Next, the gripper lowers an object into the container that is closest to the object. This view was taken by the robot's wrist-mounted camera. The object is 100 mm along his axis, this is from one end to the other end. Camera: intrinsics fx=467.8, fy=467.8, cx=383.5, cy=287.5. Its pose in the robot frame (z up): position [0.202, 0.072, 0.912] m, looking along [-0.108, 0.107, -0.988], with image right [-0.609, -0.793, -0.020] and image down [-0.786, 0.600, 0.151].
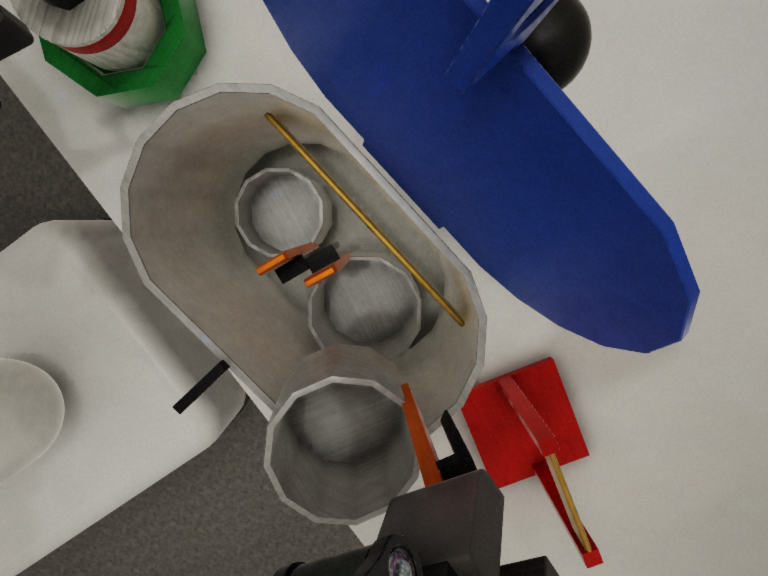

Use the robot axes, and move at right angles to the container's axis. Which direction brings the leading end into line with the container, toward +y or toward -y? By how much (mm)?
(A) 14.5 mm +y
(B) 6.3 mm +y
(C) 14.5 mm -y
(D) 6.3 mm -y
C
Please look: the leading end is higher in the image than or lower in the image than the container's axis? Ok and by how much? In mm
Lower, 20.2 mm
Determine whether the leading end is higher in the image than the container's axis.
No
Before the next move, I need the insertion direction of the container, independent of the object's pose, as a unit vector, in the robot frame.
[0.00, 0.00, -1.00]
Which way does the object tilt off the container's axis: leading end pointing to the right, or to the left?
Left
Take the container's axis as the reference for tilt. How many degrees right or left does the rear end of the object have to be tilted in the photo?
5° left.
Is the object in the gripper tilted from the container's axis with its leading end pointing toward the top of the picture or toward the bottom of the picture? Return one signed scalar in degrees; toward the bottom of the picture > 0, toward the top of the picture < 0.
1
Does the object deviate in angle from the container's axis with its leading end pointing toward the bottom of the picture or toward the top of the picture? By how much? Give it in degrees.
Down, 1 degree
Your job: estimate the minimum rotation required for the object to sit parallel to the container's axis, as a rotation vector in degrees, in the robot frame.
[-4, 3, 0]
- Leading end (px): (345, 405)
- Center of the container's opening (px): (364, 313)
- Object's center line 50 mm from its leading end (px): (343, 478)
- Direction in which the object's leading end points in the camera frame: [-0.07, -0.14, 0.99]
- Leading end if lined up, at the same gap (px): (352, 352)
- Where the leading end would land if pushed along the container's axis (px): (359, 351)
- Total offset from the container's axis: 20.4 mm
